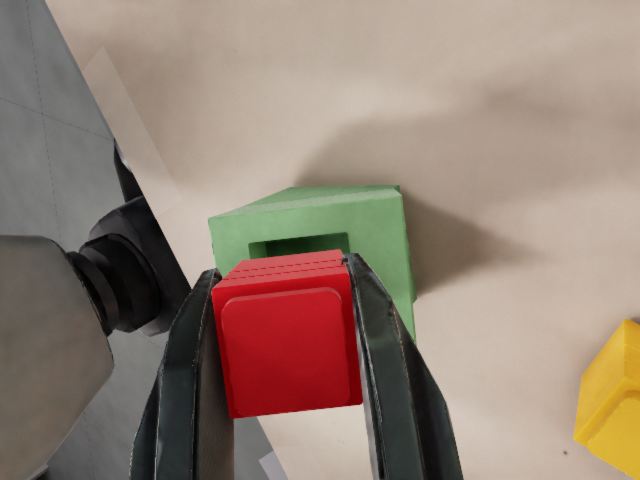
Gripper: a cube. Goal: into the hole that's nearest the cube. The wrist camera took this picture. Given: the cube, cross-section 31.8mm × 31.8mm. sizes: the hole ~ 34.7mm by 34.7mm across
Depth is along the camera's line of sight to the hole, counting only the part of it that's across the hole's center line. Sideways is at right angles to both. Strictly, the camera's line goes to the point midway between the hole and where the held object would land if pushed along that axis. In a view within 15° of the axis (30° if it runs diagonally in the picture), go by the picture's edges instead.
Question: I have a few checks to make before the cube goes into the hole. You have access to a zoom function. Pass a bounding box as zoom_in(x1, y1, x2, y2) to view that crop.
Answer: zoom_in(230, 200, 470, 440)
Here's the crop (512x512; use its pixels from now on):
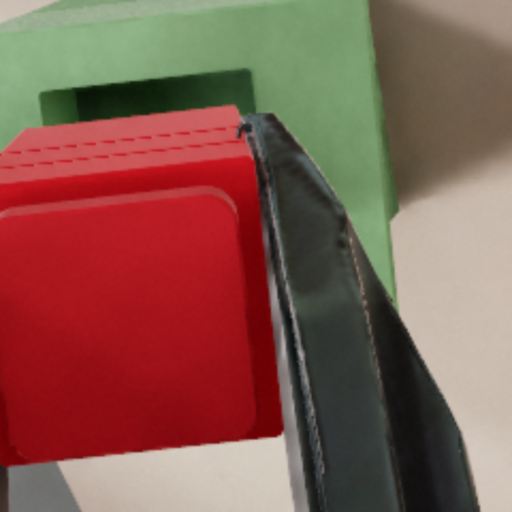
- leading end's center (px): x=141, y=223
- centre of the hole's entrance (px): x=157, y=184
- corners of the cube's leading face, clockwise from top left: x=19, y=129, x=237, y=104, x=260, y=314, x=48, y=338
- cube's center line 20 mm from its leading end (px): x=133, y=264
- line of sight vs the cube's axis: 15.4°
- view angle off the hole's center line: 16.7°
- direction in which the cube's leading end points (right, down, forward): [0.00, -0.12, 0.99]
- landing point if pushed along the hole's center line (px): x=155, y=194
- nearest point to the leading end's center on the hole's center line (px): x=143, y=212

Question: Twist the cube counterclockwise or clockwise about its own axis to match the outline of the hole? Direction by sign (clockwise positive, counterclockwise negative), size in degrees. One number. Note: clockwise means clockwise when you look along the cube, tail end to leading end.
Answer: -0.6

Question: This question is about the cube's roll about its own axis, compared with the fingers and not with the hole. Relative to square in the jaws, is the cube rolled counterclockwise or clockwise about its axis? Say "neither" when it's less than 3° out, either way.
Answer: neither

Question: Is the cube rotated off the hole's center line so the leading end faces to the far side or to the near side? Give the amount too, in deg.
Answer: 4.3° to the far side

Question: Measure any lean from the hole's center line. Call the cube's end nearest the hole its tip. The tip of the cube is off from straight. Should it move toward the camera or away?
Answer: toward

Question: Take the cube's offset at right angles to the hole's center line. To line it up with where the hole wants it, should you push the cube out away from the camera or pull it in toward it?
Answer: Pull in

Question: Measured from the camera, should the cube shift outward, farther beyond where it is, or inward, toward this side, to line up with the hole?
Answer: Inward
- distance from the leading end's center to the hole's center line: 0.16 cm
